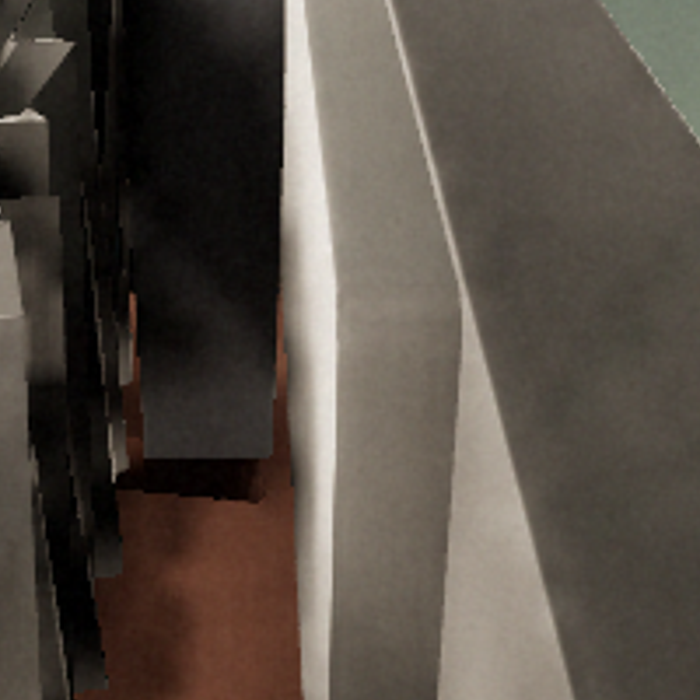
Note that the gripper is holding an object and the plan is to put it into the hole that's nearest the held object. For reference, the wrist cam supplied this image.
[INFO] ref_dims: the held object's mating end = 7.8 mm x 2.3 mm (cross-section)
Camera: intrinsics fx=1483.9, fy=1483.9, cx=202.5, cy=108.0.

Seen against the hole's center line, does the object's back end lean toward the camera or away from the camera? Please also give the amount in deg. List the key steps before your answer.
If it were straight, the object would be seen about 53° from end-on
It's seen about 65° from end-on
Its back end leans 65 - 53 = 12° away from the camera, so its leading end points toward the camera
Final answer: away, 12 deg
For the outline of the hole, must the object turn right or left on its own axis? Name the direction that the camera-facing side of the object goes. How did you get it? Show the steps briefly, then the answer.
Across its leading end, its midline runs from [143, 450] to [273, 450]
Matched to the hole, that would run from [144, 454] to [272, 446]
So it's rolled about 8° left
Final answer: right
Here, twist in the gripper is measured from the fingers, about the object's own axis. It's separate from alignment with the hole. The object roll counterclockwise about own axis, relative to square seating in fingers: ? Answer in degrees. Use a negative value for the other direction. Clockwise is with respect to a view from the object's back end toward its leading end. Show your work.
Across its leading end, its midline runs from [143, 450] to [273, 450]
Square in the fingers, that would run from [144, 450] to [273, 450]
So it's rolled about 1° counterclockwise
Final answer: 1
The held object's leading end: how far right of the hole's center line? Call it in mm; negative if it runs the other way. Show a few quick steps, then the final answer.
Leading end at [208, 450], hole at [174, 468]
Gap along the axis ≈ 1.3 mm
Pushed straight in, it lands at [203, 468]
Its miss has a component of 27.8 px right
Scale that way ≈ 18.11 px/mm
Offset = 27.8 / 18.11 = 1.5 mm
Final answer: 1.5
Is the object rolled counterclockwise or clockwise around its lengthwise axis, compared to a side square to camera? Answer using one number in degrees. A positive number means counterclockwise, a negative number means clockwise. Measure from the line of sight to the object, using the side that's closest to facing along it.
0
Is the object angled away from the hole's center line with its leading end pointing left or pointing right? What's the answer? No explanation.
right
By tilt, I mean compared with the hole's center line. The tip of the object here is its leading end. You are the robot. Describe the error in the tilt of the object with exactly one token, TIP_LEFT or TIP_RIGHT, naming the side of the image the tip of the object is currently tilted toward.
TIP_RIGHT
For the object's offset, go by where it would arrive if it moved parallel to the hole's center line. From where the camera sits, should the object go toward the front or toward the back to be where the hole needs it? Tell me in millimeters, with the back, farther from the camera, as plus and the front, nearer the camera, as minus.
-0.6 mm
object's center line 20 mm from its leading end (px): [205, 94]
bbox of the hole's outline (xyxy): [86, 435, 263, 502]
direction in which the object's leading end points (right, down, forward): [0.01, 0.98, 0.20]
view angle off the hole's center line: 52 deg
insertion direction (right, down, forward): [-0.21, 0.88, 0.42]
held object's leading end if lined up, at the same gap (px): [179, 450]
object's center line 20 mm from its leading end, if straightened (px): [294, 131]
